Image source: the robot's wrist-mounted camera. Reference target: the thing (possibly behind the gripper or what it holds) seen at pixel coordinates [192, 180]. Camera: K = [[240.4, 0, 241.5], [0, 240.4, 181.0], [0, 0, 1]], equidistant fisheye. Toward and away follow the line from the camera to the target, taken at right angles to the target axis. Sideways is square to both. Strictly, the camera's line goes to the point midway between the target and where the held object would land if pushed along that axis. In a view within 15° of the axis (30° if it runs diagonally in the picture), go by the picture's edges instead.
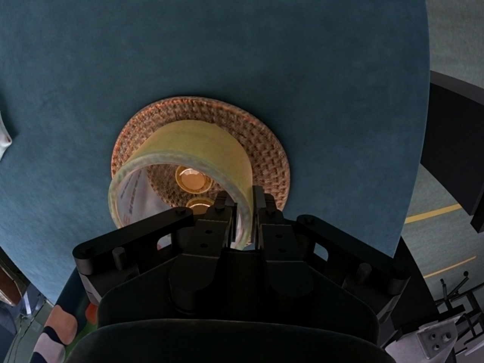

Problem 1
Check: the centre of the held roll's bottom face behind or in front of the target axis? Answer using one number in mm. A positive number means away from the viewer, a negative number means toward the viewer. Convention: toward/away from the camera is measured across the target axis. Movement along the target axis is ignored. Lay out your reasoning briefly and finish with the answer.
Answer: Leading end at [193, 176], target at [192, 180]
Gap along the axis ≈ 1.7 mm
Pushed straight on, it lands at [194, 174]
Its miss has a component of 5.2 px toward the viewer
Scale that way ≈ 1.07 px/mm
Offset = 5.2 / 1.07 = 4.9 mm
Final answer: -4.9

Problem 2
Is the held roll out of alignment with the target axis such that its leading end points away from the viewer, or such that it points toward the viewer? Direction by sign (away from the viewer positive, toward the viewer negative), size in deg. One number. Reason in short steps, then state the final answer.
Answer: If it were straight, the held roll would be seen about 34° from end-on
It's seen about 34° from end-on
Its back end leans 34 - 34 = 0°
Final answer: 0

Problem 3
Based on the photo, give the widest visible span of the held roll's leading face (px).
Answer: 115 px

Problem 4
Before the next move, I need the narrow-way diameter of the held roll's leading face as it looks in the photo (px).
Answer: 98 px

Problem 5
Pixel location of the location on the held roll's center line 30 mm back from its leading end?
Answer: [184, 199]

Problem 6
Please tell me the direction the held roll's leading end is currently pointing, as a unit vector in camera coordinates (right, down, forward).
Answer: [0.04, -0.53, 0.85]

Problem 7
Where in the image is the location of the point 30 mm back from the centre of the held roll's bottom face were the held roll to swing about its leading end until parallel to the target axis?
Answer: [183, 199]
